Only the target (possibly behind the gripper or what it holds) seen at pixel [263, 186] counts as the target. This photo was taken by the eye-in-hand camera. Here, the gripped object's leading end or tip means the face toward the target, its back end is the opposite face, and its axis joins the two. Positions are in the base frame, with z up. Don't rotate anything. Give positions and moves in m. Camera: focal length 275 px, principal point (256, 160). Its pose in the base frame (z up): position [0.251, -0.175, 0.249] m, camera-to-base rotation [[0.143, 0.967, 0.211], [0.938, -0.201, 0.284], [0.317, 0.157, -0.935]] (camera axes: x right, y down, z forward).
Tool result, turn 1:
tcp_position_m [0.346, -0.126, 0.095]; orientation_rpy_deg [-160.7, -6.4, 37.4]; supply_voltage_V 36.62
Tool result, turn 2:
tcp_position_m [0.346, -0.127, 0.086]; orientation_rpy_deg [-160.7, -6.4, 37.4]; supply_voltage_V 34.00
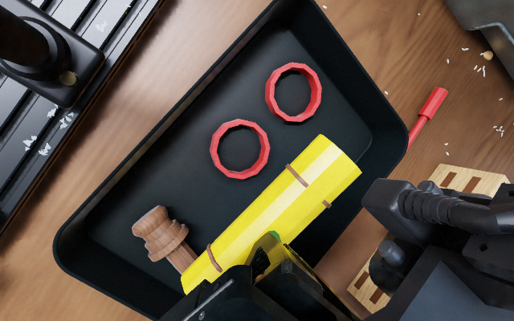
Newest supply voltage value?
34.00 V

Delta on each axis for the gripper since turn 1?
[0.000, -0.001, -0.009]

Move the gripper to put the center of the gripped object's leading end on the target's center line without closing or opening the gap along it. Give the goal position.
[0.323, -0.121, 0.086]
